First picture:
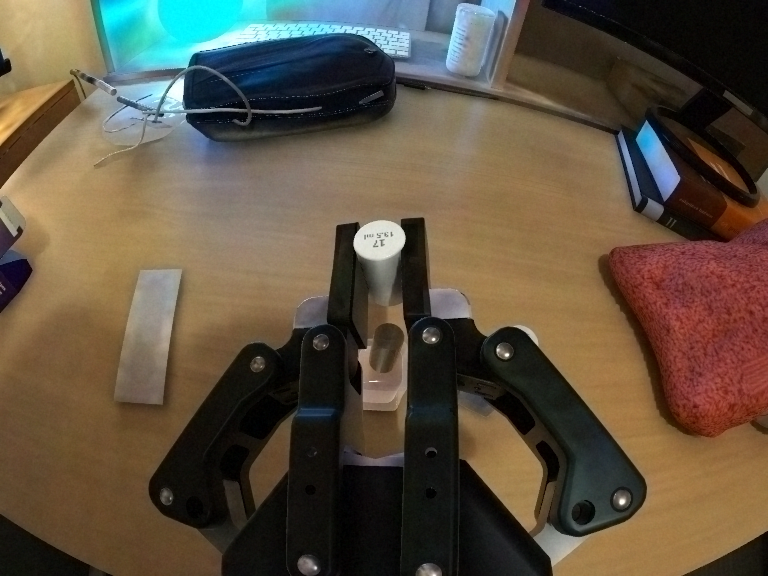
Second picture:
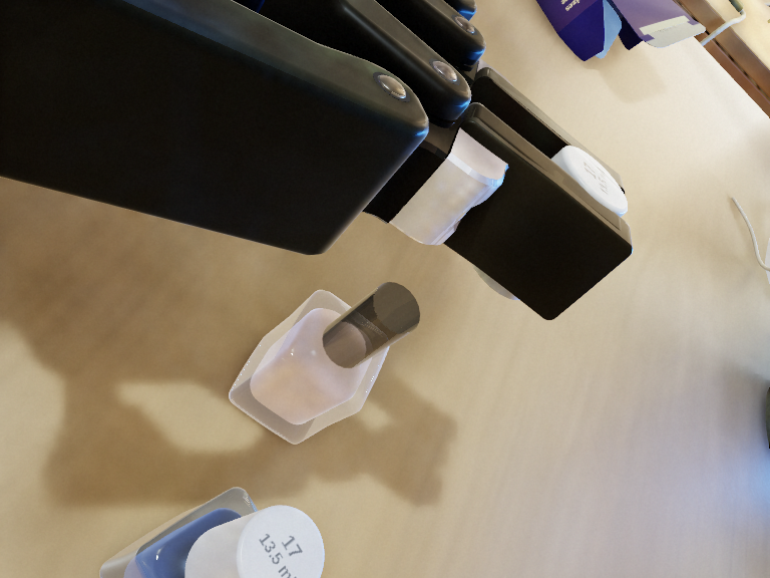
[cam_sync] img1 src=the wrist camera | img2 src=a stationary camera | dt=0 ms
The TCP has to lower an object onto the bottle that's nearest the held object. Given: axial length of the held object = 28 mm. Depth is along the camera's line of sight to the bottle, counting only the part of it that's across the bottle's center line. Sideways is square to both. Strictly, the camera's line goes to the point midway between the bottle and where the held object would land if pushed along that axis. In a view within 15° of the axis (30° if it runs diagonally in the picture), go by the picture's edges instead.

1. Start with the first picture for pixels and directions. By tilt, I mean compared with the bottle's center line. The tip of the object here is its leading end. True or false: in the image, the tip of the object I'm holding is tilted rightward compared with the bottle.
True

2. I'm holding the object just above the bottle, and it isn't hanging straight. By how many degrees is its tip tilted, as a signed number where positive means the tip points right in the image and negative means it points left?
14.0°

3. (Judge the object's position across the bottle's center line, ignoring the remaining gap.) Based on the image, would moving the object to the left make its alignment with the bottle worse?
Yes

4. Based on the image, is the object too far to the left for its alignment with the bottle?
Yes

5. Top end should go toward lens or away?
away

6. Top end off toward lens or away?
toward

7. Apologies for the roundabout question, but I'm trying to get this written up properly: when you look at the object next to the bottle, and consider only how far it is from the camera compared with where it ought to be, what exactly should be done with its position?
Move it closer to the camera

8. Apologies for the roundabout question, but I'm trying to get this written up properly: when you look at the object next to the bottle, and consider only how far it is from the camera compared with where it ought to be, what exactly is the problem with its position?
It's too far from the camera

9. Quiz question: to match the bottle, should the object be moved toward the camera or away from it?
Toward it
